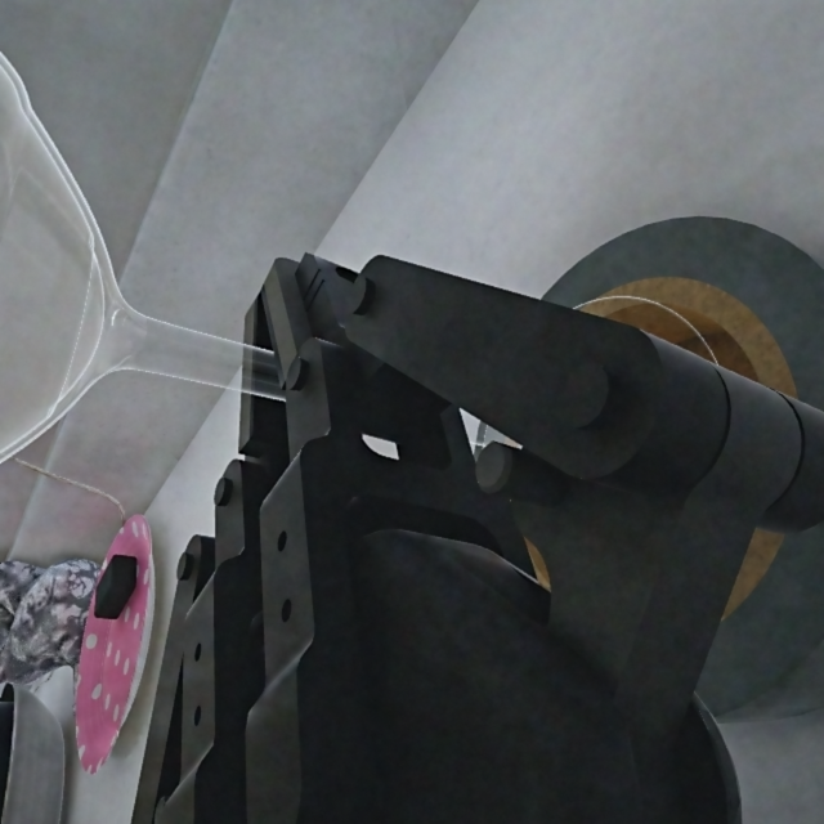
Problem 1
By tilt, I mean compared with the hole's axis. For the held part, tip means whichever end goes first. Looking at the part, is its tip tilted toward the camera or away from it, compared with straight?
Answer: away
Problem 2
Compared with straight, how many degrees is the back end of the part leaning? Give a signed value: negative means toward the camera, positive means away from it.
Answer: -2°
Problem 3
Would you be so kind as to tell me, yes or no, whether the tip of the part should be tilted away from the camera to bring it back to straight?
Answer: No
